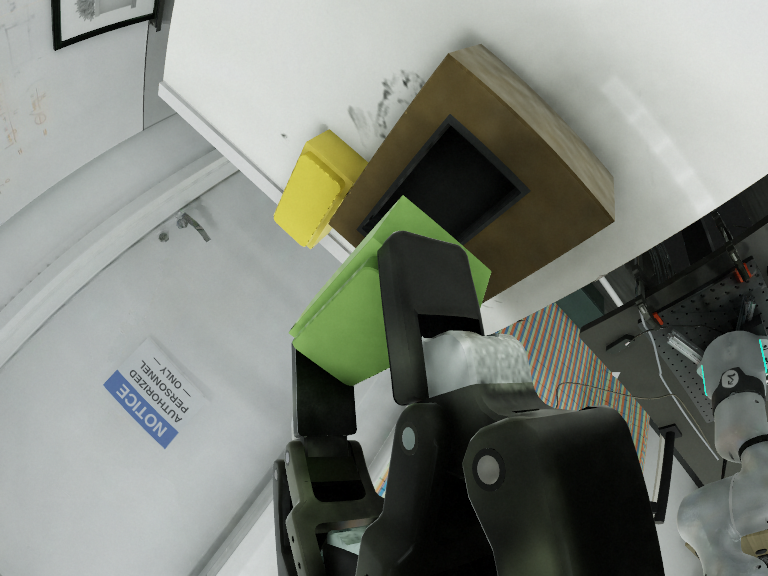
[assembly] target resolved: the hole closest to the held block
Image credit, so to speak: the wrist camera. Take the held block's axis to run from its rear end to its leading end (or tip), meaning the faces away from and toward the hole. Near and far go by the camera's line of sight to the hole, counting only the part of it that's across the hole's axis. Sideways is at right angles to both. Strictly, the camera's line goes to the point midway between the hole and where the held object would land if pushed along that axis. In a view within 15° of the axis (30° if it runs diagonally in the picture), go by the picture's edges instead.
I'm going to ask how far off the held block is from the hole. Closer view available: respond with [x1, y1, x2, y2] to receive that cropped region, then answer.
[260, 100, 670, 510]
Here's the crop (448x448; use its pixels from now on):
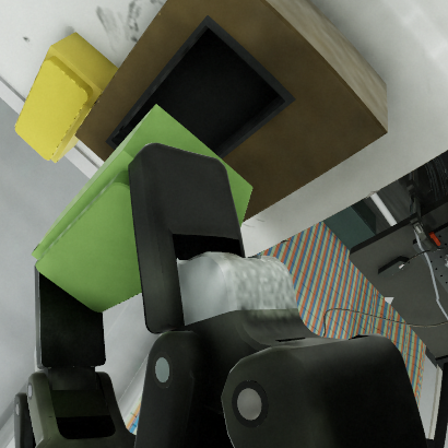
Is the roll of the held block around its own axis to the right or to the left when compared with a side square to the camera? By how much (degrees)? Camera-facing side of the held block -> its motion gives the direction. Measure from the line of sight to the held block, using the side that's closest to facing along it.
Right, 13°
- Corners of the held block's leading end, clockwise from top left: (156, 103), (253, 187), (129, 267), (59, 215)
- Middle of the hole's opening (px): (186, 122)
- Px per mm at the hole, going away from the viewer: 2.3
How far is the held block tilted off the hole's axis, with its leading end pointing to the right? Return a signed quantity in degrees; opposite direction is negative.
-6
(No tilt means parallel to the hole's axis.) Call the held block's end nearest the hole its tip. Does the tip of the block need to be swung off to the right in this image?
Yes.
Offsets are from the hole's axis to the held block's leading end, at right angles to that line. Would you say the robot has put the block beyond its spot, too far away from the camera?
Yes
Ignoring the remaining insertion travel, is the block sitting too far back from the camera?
Yes.
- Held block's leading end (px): (139, 203)
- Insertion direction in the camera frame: [0.48, -0.62, 0.61]
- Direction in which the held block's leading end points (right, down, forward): [0.39, -0.67, 0.64]
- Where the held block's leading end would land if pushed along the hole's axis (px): (186, 142)
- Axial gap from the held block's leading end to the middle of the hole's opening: 34.6 mm
